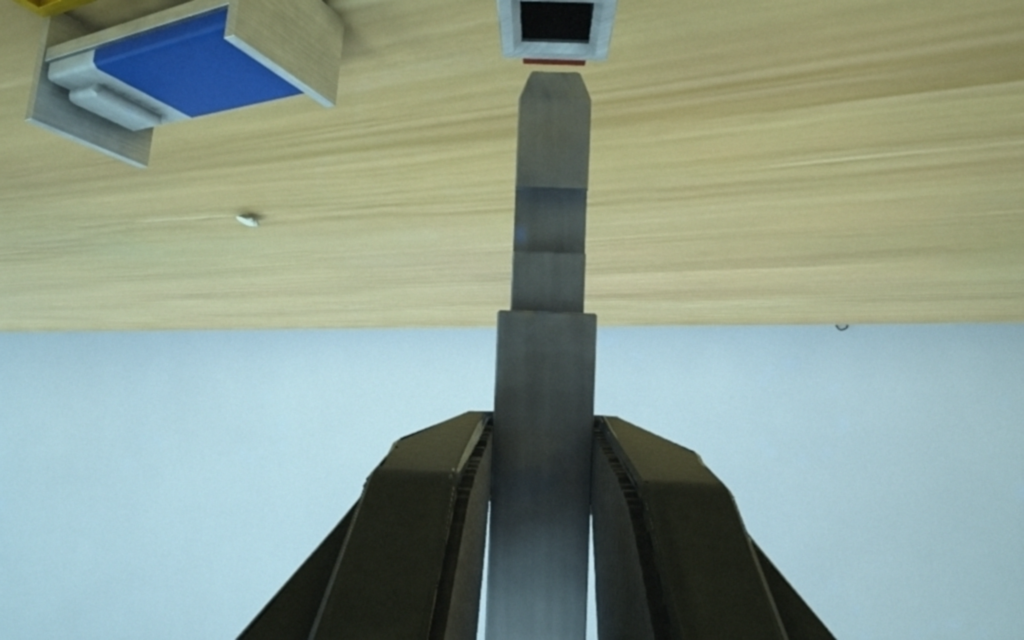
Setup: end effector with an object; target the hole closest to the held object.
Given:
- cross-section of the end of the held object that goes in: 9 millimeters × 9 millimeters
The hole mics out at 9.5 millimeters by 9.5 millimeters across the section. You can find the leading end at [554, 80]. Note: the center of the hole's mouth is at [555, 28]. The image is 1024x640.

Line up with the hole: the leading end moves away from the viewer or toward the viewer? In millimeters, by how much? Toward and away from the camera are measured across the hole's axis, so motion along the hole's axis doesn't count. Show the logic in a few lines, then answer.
Leading end at [554, 80], hole at [555, 28]
Gap along the axis ≈ 7.3 mm
Pushed straight in, it lands at [557, 29]
Its miss has a component of 0.2 px away from the viewer
Scale that way ≈ 4.52 px/mm
Offset = 0.2 / 4.52 = 0.0 mm
=> 0.0 mm
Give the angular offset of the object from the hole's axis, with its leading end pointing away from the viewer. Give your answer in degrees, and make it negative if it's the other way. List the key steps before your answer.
If it were straight, the object would be seen about 61° from end-on
It's seen about 69° from end-on
Its tail end leans 69 - 61 = 8° away from the viewer, so its leading end points toward the viewer
=> -8
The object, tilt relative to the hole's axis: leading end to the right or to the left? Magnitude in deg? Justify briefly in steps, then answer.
Leading end at [554, 80]
50 mm back along its center line: [540, 467]
If it were straight, that would be at [535, 474]
The difference has a component of 4.7 px to the right
At about 8.18 px/mm, that's 4.7 / 8.18 = 0.6 mm
Its tail end leans asin(0.6 / 50) = 1° that way, so its leading end points to the left
=> 1° left
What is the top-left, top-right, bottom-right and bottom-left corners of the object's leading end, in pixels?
[526, 68], [585, 69], [580, 91], [527, 90]
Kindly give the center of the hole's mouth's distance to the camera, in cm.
9.7 cm
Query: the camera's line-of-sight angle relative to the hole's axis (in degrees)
57
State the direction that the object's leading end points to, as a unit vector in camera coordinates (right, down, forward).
[0.04, -1.00, 0.03]
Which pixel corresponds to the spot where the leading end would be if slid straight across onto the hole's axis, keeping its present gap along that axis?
[553, 80]
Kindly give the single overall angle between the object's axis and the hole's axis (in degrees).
8
